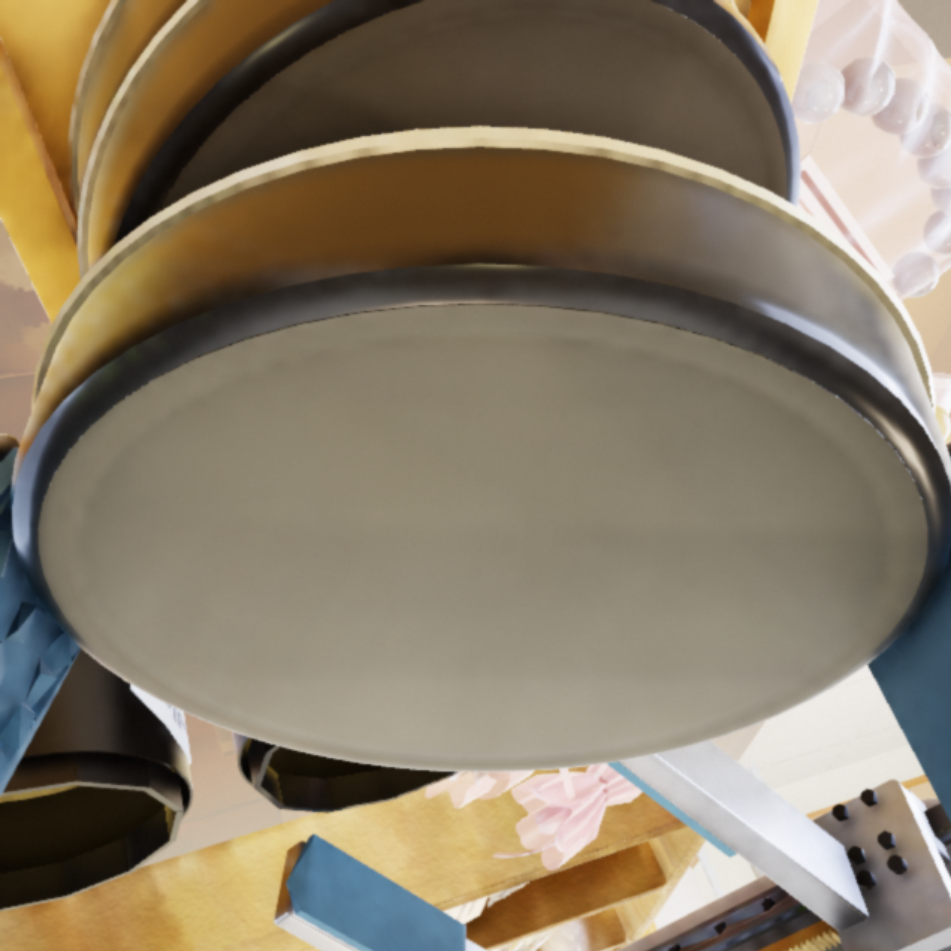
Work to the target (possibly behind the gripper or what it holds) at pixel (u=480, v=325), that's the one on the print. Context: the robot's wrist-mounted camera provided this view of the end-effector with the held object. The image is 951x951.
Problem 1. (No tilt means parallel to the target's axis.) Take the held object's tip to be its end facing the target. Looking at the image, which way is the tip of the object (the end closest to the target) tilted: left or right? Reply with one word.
right
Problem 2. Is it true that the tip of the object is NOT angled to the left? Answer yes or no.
yes
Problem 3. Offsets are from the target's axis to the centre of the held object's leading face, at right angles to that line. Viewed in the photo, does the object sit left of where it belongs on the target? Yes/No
Yes
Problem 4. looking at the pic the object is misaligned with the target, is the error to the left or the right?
to the left
